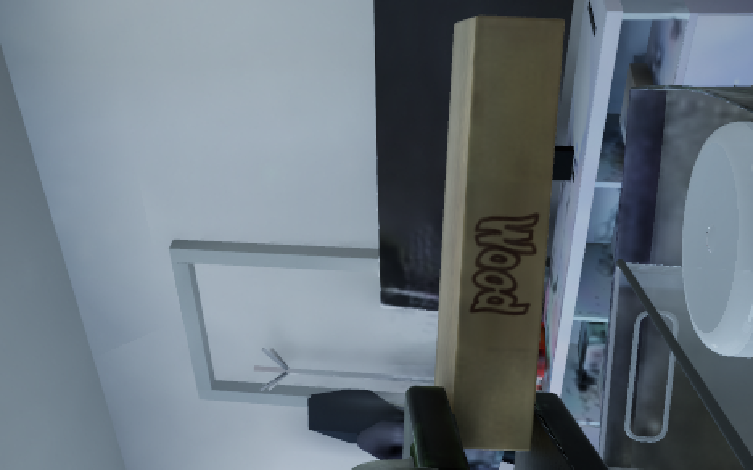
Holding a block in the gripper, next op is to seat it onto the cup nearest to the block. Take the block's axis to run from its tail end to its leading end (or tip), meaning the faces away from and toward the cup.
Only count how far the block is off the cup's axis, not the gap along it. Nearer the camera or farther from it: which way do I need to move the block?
Farther from it.
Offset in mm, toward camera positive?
13.4 mm
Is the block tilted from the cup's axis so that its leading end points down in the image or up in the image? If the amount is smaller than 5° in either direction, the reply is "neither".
neither
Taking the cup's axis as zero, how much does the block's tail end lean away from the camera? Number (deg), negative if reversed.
-9
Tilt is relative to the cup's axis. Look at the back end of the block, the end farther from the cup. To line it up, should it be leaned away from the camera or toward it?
Away
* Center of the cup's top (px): (707, 237)
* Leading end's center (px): (531, 232)
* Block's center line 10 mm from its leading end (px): (476, 230)
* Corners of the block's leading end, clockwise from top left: (530, 25), (566, 18), (532, 452), (503, 399)
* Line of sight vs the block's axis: 76°
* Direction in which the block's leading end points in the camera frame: [1.00, 0.03, 0.03]
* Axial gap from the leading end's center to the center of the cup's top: 34.4 mm
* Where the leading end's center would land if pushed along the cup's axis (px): (729, 240)
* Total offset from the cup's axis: 13.4 mm
